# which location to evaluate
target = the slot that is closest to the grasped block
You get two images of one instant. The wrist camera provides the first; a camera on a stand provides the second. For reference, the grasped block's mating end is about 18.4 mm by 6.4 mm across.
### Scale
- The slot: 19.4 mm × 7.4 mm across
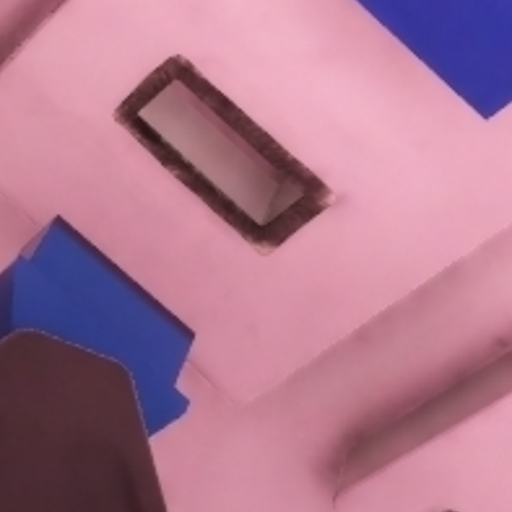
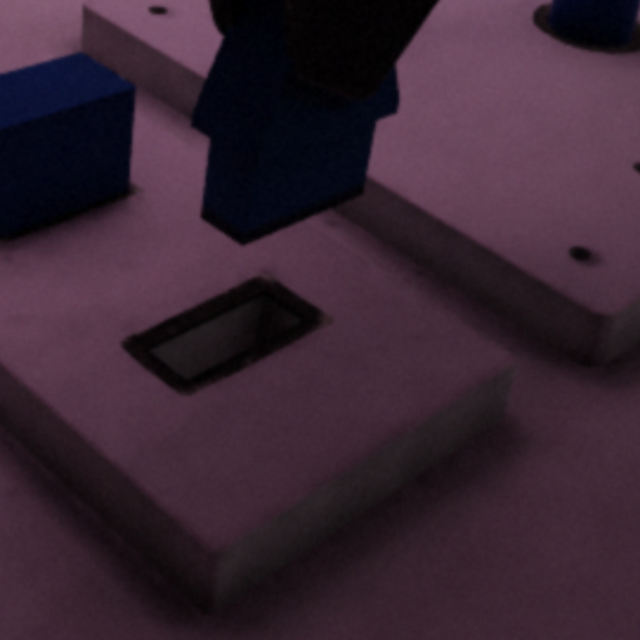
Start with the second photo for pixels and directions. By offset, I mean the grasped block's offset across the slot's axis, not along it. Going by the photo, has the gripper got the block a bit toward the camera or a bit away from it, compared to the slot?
A bit toward the camera, 5.9 mm.
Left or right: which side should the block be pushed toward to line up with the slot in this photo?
left
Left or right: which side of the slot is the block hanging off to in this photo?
right
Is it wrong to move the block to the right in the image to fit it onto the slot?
Yes
